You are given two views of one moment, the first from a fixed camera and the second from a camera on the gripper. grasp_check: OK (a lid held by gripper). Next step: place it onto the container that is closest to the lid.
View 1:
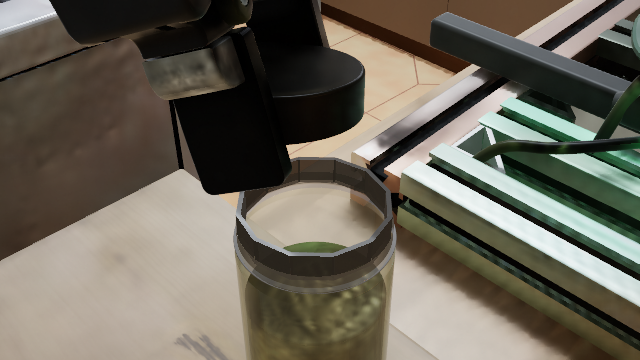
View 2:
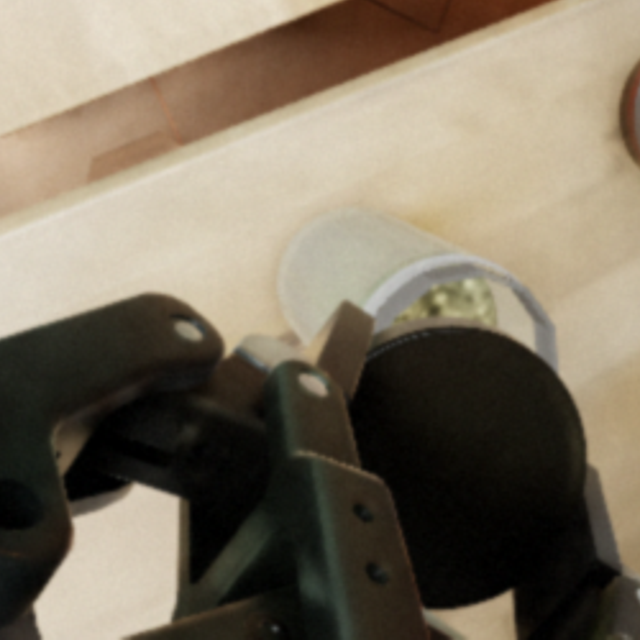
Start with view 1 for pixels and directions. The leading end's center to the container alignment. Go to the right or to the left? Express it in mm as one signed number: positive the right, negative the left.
+11.1
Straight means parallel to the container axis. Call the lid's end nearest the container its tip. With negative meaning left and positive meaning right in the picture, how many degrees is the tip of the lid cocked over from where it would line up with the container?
-1.6°
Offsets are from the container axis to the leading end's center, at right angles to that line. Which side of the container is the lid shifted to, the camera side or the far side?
The far side, 11.8 mm.
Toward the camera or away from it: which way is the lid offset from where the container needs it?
Away
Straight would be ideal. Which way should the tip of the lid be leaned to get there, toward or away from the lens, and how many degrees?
Away from the lens, 12.4°
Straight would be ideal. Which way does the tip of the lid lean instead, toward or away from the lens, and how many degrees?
Toward the lens, 12.4°
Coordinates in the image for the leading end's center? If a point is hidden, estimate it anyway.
(271,110)
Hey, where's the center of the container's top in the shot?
(314,202)
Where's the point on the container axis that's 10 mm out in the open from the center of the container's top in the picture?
(313,174)
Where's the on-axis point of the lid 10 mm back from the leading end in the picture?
(270,75)
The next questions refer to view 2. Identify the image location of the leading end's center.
(439,449)
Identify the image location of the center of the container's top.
(468,372)
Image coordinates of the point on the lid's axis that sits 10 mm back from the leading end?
(446,465)
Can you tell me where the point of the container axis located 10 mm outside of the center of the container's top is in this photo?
(485,385)
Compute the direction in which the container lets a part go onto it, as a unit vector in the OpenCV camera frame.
[-0.39, -0.14, 0.91]
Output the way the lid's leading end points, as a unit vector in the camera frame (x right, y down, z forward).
[-0.21, -0.05, 0.98]
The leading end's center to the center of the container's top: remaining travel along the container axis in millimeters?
23.5 mm
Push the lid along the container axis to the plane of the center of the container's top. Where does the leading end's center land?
(402,409)
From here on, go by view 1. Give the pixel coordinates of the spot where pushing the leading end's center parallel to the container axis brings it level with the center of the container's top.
(274,178)
